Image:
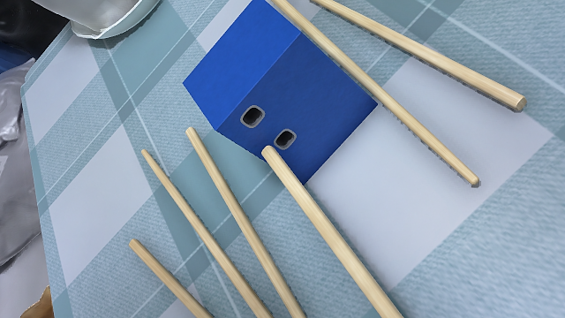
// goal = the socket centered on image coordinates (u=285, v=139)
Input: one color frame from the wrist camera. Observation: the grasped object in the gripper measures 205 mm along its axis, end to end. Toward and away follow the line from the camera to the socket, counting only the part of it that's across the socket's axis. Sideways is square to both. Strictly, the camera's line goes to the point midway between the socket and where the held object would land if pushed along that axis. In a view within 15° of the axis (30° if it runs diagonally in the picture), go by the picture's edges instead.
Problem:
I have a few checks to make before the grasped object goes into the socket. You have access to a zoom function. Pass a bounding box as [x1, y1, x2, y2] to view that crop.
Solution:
[220, 100, 320, 200]
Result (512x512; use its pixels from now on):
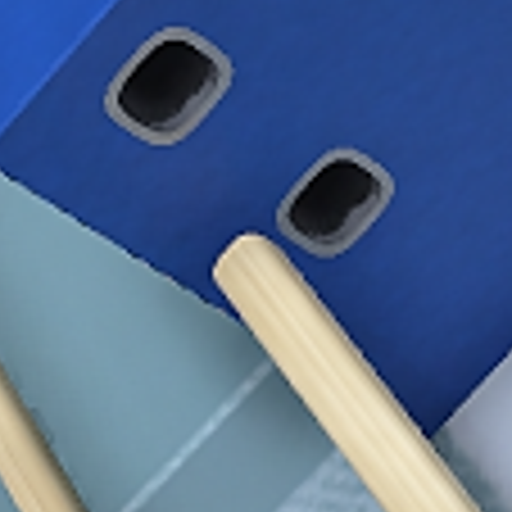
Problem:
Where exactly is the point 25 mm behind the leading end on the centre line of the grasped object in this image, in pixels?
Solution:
(389, 453)
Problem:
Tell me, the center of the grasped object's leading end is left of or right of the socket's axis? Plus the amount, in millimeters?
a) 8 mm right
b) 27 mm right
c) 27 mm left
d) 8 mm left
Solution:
d
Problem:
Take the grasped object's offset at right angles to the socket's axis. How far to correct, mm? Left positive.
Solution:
-8 mm
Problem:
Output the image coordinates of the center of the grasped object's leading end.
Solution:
(244, 260)
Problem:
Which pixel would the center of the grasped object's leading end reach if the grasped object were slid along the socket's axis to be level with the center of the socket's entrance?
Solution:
(230, 241)
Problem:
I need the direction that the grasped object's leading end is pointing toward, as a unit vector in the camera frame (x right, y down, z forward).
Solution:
[-0.44, -0.57, 0.70]
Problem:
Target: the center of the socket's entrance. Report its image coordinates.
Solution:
(335, 202)
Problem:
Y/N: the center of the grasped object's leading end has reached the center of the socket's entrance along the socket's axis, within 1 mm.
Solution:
No
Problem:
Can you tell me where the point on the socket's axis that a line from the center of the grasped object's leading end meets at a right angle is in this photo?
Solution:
(350, 221)
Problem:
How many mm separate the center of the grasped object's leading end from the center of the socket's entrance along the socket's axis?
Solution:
3 mm
